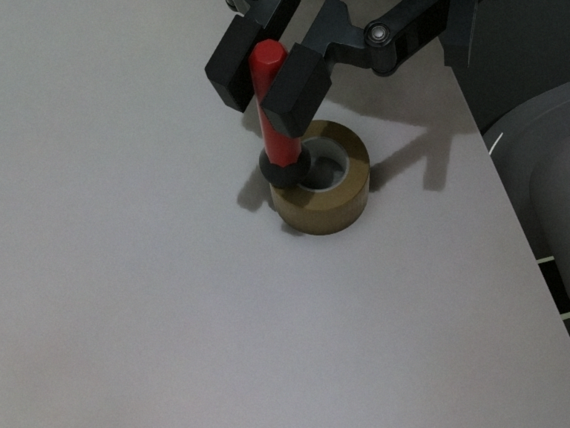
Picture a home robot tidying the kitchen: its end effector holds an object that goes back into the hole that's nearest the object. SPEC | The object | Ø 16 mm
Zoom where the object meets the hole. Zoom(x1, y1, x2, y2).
zoom(170, 40, 390, 260)
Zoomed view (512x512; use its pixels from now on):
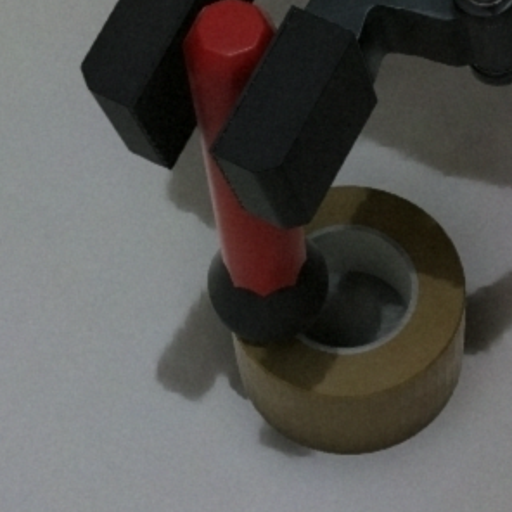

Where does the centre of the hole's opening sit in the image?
[345, 288]

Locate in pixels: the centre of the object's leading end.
[269, 289]

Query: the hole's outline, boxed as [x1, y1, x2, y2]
[279, 230, 411, 347]

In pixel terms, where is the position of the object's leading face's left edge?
[209, 295]

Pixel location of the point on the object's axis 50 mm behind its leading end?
[237, 79]

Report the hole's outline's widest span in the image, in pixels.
132 px

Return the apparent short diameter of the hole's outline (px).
117 px

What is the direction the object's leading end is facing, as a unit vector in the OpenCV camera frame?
[0.07, 0.41, 0.91]

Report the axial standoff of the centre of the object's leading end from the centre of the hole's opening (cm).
0.2 cm

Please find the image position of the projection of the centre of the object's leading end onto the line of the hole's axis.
[345, 282]

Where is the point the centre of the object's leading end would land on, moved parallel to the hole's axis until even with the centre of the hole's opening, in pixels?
[269, 294]

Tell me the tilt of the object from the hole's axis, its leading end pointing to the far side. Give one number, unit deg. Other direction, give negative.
-0.8
